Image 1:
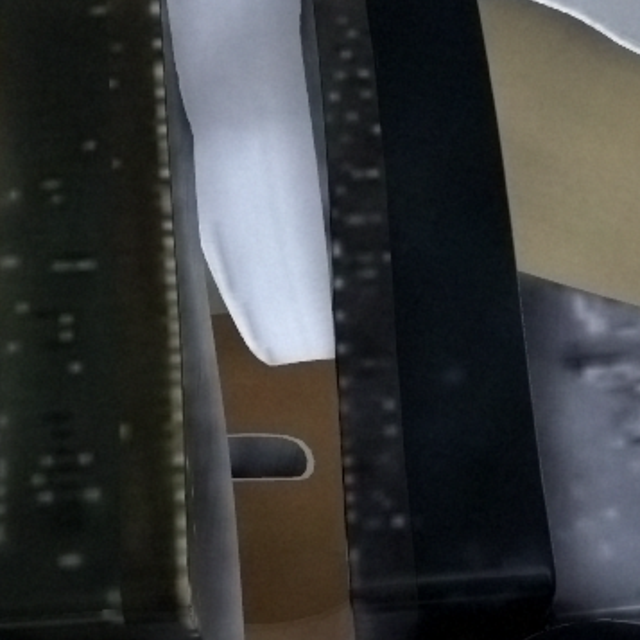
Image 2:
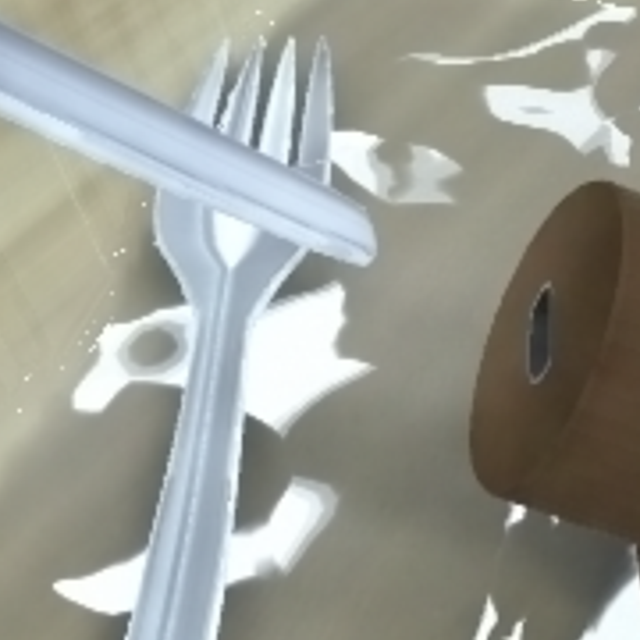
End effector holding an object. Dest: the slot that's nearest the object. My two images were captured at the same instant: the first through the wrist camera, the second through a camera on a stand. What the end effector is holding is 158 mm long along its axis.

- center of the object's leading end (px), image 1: (306, 353)
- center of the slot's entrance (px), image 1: (247, 456)
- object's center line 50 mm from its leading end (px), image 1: (241, 94)
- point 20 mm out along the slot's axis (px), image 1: (271, 335)
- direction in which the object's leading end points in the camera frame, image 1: [0.10, 0.43, 0.90]
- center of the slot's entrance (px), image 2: (539, 334)
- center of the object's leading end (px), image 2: (372, 241)
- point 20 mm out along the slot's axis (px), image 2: (359, 270)
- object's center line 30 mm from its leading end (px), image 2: (121, 131)
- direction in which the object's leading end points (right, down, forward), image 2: [0.84, 0.34, 0.43]
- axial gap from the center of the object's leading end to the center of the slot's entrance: 19.6 mm
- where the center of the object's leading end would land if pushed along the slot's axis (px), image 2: (547, 304)
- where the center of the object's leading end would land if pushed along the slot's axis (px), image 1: (278, 471)

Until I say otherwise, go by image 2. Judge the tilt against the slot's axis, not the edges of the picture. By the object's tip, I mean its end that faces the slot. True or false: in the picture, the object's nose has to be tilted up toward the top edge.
True

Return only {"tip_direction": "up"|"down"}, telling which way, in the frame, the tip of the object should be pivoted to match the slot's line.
{"tip_direction": "up"}

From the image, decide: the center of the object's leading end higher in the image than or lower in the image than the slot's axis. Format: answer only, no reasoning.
higher

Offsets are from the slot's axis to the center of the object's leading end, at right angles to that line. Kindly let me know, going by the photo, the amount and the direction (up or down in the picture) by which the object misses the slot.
Up, 3.2 mm

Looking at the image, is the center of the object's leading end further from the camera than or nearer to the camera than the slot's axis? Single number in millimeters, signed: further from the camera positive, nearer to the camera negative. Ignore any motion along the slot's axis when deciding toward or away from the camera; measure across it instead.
1.0

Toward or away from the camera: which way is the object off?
Away from the camera

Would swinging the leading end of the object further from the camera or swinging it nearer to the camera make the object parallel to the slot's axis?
nearer

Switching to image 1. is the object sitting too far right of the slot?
yes

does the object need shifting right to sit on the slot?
no

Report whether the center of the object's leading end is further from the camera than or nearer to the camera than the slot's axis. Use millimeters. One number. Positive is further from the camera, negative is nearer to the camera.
-0.8

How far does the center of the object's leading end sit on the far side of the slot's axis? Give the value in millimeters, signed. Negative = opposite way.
-0.8
